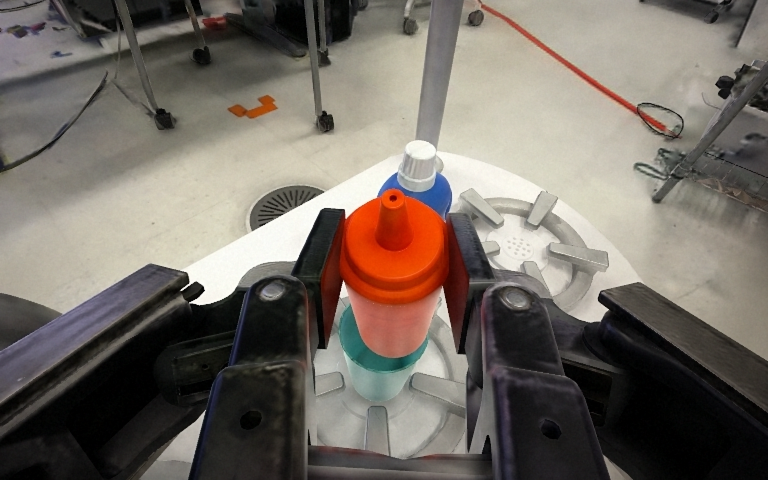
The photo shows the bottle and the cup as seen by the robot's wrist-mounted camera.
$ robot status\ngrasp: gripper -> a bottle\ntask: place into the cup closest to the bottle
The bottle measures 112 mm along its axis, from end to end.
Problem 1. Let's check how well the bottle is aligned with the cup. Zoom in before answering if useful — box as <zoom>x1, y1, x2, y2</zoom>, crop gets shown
<zoom>260, 0, 720, 460</zoom>
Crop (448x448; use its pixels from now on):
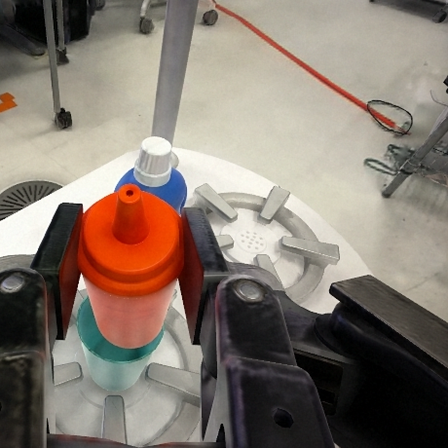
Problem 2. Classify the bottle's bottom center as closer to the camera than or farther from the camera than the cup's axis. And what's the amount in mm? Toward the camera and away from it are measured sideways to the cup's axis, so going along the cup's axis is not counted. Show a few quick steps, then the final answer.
Bottom at (129, 313), cup at (120, 319)
Gap along the axis ≈ 15.5 mm
Pushed straight in, it lands at (127, 327)
Its miss has a component of 6.6 px closer to the camera
Scale that way ≈ 1.68 px/mm
Offset = 6.6 / 1.68 = 3.9 mm
So: Closer, 3.9 mm
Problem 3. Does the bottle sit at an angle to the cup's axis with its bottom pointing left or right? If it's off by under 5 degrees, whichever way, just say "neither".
neither
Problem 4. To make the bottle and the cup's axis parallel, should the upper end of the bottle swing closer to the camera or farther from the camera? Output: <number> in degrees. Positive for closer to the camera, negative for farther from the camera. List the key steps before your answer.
Bottom at (129, 313)
50 mm back along its center line: (130, 280)
If it were straight, that would be at (138, 255)
The difference has a component of 23.5 px closer to the camera
At about 2.07 px/mm, that's 23.5 / 2.07 = 11.4 mm
Its upper end leans asin(11.4 / 50) = 13° that way, so its bottom points farther from the camera
So: -13
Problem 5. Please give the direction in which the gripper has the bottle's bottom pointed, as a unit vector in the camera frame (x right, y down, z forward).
[0.02, 0.46, 0.89]
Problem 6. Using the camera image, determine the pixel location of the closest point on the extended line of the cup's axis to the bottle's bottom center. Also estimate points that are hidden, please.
(122, 305)
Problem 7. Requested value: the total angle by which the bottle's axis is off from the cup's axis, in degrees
13 degrees
